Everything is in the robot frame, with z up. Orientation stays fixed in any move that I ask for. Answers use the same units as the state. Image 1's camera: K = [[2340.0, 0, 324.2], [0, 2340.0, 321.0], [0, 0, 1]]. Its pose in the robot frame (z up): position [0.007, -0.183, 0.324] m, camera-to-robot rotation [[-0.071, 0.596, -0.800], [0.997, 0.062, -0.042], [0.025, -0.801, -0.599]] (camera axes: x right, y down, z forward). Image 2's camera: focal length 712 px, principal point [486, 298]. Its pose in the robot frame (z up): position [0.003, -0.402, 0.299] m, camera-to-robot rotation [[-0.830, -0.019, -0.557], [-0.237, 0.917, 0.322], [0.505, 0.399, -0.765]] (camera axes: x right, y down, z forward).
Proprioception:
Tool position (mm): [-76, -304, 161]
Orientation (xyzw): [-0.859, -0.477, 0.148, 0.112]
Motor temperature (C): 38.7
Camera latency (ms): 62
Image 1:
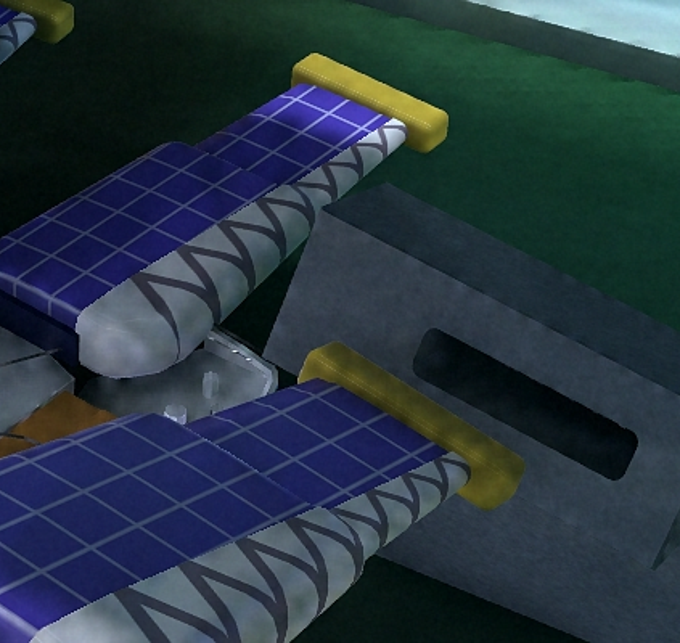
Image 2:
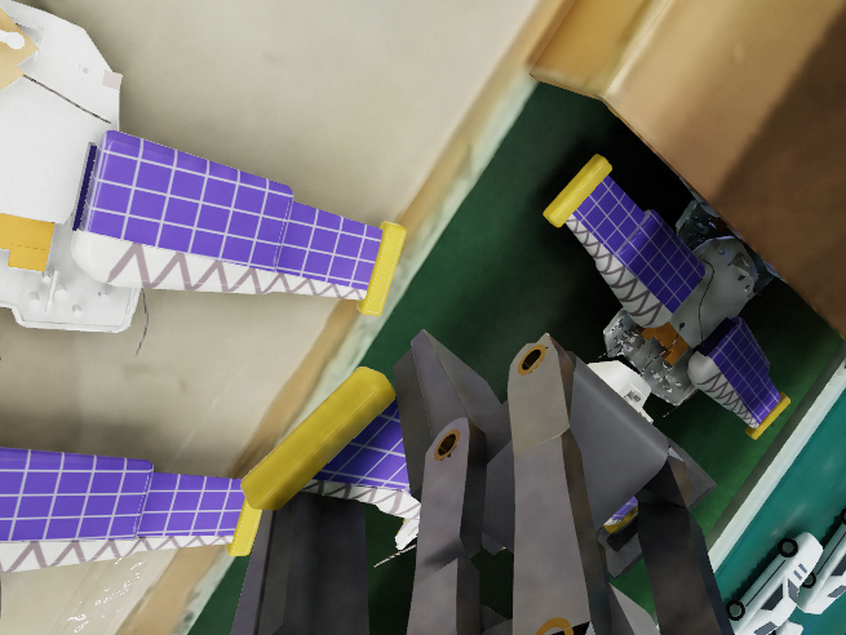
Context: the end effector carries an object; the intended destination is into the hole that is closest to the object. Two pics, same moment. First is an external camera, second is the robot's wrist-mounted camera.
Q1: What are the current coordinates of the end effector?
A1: [-76, -304, 161]
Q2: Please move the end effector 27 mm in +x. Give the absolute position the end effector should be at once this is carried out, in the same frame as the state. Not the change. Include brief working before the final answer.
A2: Now at [-76, -304, 161]
Move by [27, 0, 0]
x: -76 + 27 = -49
y: -304 + 0 = -304
z: 161 + 0 = 161
Answer: [-49, -304, 161]
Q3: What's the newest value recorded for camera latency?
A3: 62 ms
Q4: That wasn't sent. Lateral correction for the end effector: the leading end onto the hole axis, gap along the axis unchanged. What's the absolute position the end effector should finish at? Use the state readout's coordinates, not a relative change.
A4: [-72, -293, 163]
